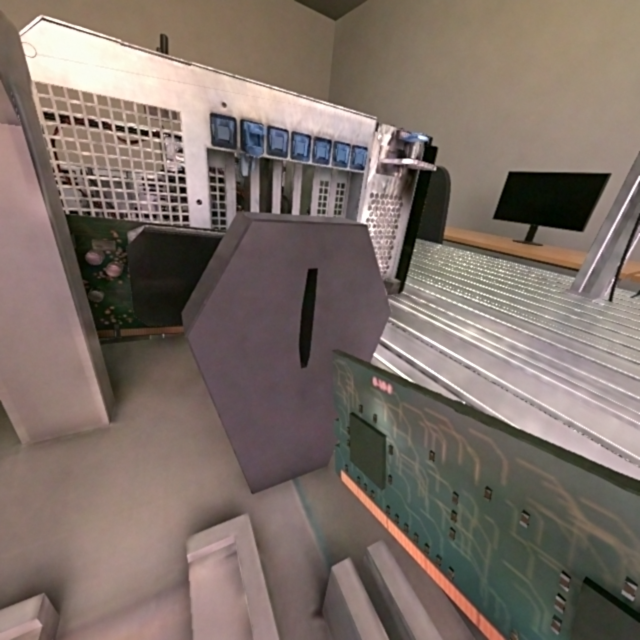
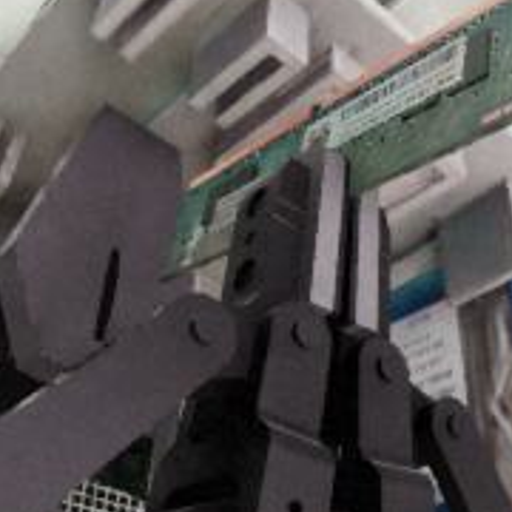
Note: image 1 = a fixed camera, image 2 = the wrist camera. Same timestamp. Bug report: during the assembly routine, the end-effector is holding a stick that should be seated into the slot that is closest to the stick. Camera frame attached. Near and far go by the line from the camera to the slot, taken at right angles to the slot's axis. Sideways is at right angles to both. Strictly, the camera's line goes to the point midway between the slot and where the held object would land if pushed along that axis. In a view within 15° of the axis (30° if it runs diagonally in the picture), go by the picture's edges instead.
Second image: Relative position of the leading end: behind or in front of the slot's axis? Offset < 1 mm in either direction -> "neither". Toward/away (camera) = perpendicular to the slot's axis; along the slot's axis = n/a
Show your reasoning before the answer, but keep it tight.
The second image: leading end at x=174, y=232, slot at x=108, y=293
The first image: leading end at x=336, y=413, slot at x=306, y=322
Let g be the gap along the axis, d the offset away from the second image's camera, and s the offset downward in the second image
s ≈ -3.1 mm
In the second image it looks 24.8 mm out along the axis: 0.65 g + 0.76 d + 0.01 s = 24.8
In the first image it looks -9.4 mm across the axis (right is positive): -0.97 d - 0.23 s = -9.4
Solving: g = 26.0 mm, d = 10.4 mm
So: behind
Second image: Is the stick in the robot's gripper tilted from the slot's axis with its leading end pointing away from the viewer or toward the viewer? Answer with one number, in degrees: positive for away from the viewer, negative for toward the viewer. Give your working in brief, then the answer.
If it were straight, the stick would be seen about 47° from end-on
It's seen about 32° from end-on
Its rear end leans 47 - 32 = 15° toward the viewer, so its leading end points away from the viewer
So: 15
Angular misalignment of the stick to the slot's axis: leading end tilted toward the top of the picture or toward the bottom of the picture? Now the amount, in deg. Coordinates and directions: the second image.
up, 4 degrees
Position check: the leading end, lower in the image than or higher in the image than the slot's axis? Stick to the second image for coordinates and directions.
higher
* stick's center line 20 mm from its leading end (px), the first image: x=404, y=466
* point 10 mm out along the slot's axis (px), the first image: x=322, y=338
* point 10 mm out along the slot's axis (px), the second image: x=127, y=280
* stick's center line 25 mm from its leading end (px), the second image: x=221, y=207
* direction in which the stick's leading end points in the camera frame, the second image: [-0.61, 0.34, 0.71]
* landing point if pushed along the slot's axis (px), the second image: x=123, y=269
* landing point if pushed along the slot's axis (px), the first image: x=293, y=354
